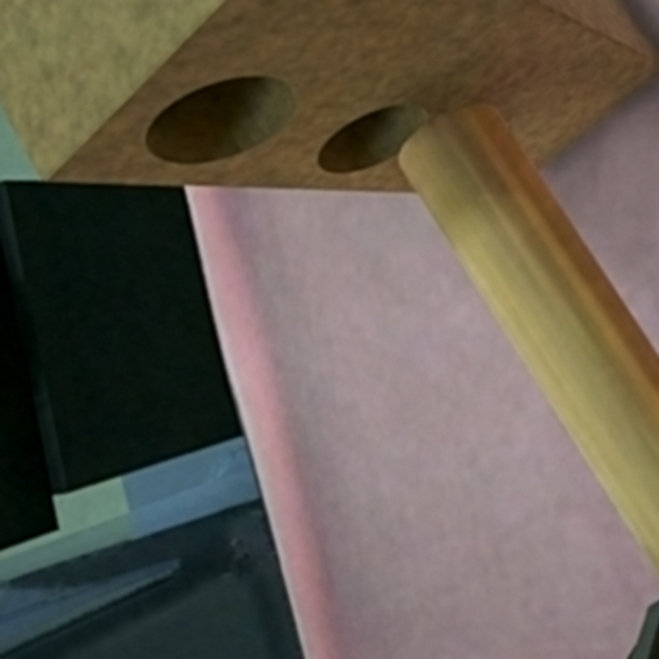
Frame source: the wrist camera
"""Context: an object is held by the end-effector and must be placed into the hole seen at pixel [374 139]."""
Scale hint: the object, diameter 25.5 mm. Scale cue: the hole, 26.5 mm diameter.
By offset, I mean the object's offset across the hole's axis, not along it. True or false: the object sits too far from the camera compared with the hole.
False

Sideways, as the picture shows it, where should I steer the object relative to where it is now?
Further left

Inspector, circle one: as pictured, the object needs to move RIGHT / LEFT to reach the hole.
Left
